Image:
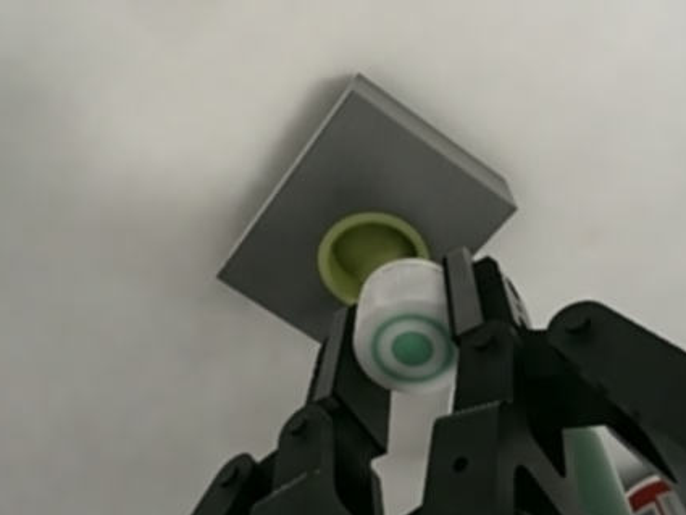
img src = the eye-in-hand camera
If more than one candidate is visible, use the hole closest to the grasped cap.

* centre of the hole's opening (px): [373, 263]
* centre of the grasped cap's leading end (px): [411, 304]
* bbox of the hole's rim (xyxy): [327, 222, 419, 302]
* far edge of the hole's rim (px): [371, 302]
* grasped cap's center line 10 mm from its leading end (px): [412, 325]
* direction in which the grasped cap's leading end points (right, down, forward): [0.09, -0.34, 0.94]
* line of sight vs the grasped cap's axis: 34°
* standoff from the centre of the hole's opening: 33.5 mm
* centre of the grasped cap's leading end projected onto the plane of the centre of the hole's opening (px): [411, 247]
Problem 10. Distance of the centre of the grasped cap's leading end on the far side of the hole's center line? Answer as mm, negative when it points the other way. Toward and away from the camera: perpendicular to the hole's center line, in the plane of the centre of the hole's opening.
-7.4
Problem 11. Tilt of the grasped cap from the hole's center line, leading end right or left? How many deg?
0°
